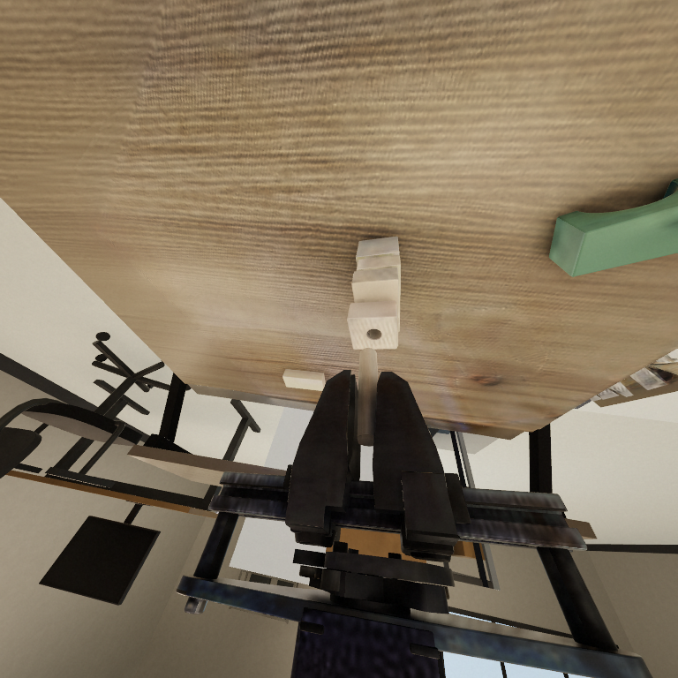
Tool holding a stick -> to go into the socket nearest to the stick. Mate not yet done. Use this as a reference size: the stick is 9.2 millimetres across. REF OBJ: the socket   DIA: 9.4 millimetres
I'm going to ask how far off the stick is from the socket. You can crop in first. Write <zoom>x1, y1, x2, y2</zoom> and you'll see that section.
<zoom>300, 290, 440, 430</zoom>
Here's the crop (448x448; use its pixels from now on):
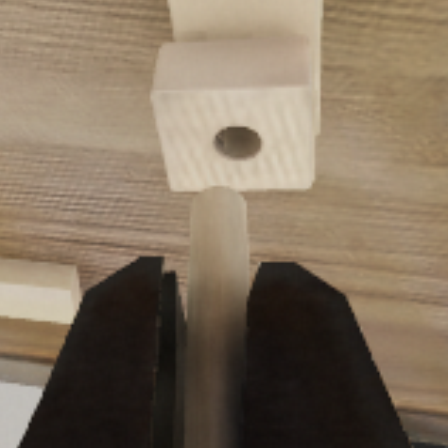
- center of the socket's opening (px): (237, 144)
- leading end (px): (219, 205)
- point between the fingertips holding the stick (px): (217, 313)
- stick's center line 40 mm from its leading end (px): (217, 421)
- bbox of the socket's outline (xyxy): [213, 127, 261, 161]
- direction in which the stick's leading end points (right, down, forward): [0.11, -0.63, 0.77]
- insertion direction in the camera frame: [0.15, -0.72, 0.68]
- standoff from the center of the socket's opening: 23.6 mm
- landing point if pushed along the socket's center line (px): (225, 112)
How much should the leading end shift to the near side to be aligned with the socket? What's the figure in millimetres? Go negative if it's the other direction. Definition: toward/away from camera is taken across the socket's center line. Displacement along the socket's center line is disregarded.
-8.6
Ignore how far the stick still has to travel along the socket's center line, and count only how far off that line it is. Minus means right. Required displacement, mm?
-2.7 mm
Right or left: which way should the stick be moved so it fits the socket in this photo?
right
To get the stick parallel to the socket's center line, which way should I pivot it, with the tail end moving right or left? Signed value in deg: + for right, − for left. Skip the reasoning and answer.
-3
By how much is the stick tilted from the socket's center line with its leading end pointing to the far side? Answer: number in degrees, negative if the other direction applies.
7
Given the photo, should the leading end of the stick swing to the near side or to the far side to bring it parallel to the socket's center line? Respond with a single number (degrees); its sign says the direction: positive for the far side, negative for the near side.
-7
